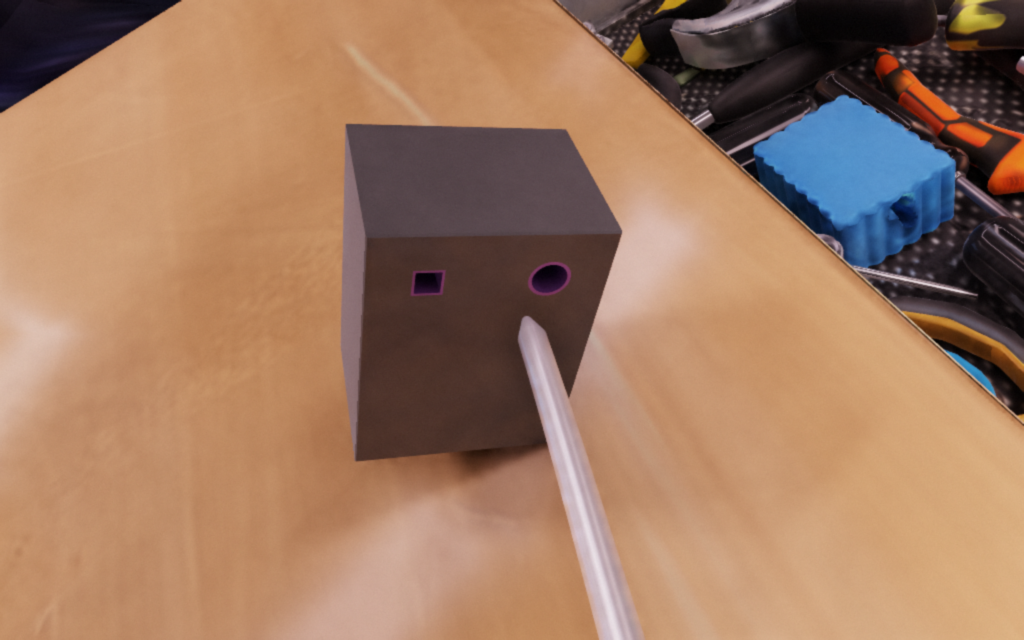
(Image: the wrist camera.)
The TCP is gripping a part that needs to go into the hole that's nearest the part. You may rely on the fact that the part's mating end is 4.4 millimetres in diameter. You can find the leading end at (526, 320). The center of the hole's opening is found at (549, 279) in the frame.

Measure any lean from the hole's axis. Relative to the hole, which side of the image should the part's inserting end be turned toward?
Left
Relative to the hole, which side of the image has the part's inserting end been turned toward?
Right
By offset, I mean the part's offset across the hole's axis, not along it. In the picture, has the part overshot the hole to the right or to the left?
It has overshot to the left.
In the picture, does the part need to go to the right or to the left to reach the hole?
It needs to go to the right.
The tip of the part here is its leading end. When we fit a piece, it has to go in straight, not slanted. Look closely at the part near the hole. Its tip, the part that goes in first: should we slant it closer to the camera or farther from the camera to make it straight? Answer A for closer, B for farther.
A
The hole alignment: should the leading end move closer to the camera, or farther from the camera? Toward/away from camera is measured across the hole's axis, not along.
farther
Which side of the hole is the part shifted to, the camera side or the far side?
The camera side, 4.2 mm.
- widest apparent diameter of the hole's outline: 37 px
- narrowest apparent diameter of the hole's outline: 26 px
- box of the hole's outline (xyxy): [531, 264, 567, 292]
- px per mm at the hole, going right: 6.0
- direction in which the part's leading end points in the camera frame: [-0.17, -0.60, 0.78]
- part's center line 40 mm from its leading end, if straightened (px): (611, 549)
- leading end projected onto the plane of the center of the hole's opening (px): (510, 275)
